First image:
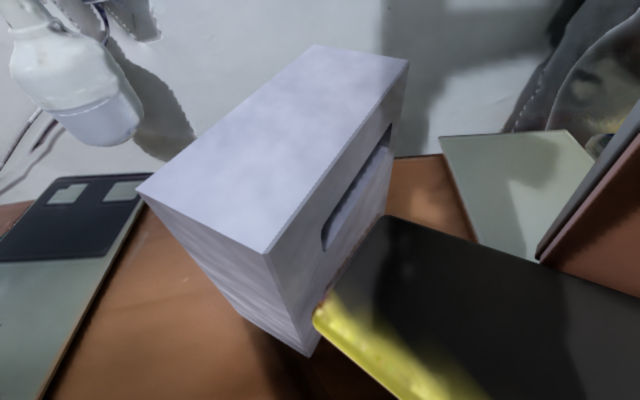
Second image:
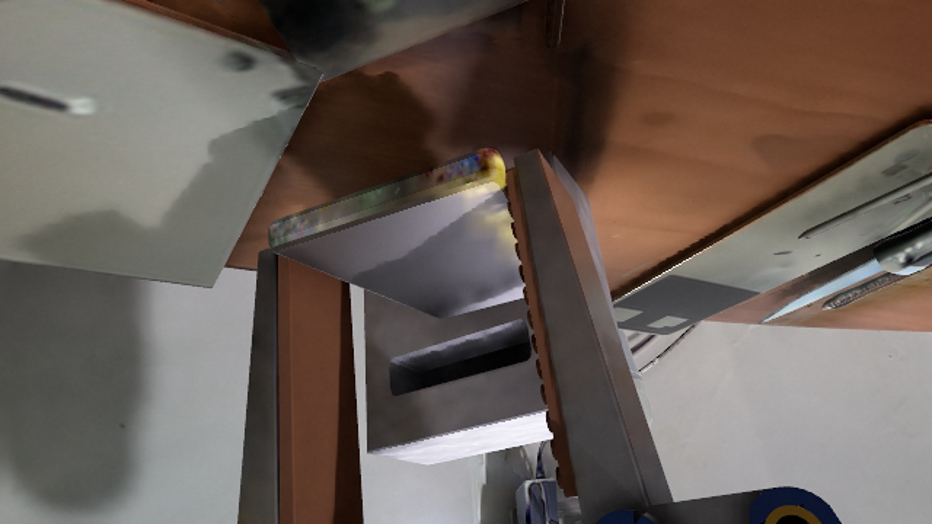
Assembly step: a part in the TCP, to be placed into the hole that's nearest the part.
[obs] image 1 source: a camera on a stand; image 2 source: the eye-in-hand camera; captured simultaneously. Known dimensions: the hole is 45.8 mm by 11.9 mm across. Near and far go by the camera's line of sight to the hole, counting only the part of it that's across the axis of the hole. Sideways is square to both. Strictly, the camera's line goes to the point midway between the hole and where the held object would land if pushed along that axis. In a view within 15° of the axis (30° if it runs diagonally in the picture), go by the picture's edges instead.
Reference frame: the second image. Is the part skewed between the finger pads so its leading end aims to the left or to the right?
Left

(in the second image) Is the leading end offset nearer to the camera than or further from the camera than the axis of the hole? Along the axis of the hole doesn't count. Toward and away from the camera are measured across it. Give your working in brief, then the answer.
The second image: leading end at (500, 294), hole at (455, 359)
The first image: leading end at (348, 263), hole at (361, 181)
Let g be the gap along the axis, d the offset away from the second image's camera, and s the offset downward in the second image
s ≈ -21.6 mm
In the second image it looks -3.7 mm out along the axis: 0.57 g + 0.82 d + 0.09 s = -3.7
In the first image it looks 4.2 mm out along the axis: 0.97 g + 0.25 d - 0.03 s = 4.2
Solving: g = 5.1 mm, d = -5.7 mm
So: Nearer

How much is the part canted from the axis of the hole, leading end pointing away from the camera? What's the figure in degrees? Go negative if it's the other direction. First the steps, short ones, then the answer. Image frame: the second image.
Leading end at (500, 294)
50 mm back along its center line: (414, 230)
If it were straight, that would be at (390, 215)
The difference has a component of 26.5 px nearer to the camera
At about 3.52 px/mm, that's 26.5 / 3.52 = 7.5 mm
Its rear end leans asin(7.5 / 50) = 9° that way, so its leading end points further from the camera
So: 9

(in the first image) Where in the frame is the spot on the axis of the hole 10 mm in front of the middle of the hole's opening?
(395, 193)

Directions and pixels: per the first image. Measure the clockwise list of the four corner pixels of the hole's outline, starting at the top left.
(393, 119), (388, 149), (323, 256), (320, 230)

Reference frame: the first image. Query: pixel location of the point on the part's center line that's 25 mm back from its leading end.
(440, 311)

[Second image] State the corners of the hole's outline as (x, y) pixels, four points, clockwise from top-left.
(388, 359), (526, 317), (533, 359), (390, 398)

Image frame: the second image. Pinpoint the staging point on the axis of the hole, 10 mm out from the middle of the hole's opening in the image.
(436, 350)

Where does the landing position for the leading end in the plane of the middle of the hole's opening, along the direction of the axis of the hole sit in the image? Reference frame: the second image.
(509, 300)

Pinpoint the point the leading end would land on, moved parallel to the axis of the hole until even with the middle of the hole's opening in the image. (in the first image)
(331, 255)

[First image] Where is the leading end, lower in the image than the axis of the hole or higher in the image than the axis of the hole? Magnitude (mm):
22.4 mm lower
